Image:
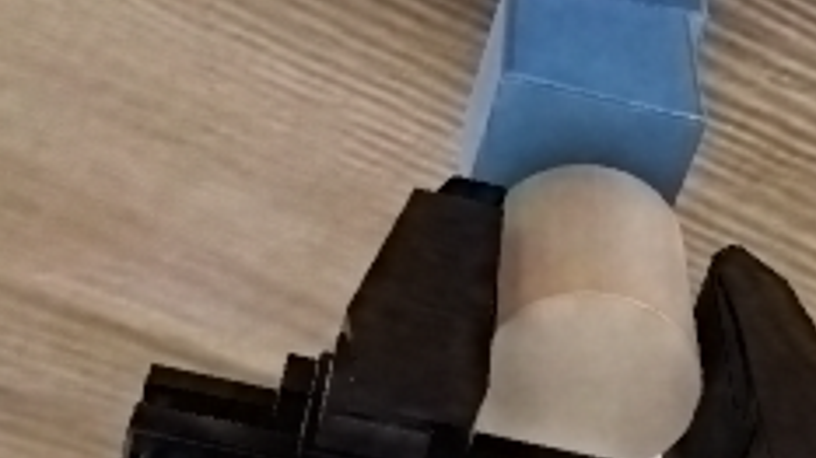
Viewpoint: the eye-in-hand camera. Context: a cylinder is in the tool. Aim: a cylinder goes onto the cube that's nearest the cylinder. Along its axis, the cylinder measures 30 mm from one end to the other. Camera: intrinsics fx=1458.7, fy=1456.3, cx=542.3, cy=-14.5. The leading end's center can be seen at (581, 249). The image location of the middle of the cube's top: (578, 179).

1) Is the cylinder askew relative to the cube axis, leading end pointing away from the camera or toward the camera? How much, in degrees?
4 degrees away
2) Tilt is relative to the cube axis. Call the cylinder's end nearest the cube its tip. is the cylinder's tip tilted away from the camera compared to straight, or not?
yes
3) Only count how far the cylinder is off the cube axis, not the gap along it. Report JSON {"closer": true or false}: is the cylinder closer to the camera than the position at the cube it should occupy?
{"closer": false}
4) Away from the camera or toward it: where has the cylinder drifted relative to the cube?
Away from it
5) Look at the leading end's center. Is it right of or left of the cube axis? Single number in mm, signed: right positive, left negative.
0.2
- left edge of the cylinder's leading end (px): (480, 251)
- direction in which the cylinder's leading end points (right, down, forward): [0.00, -0.42, 0.91]
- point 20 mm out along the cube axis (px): (580, 273)
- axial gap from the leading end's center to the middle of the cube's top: 1.8 mm
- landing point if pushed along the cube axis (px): (581, 241)
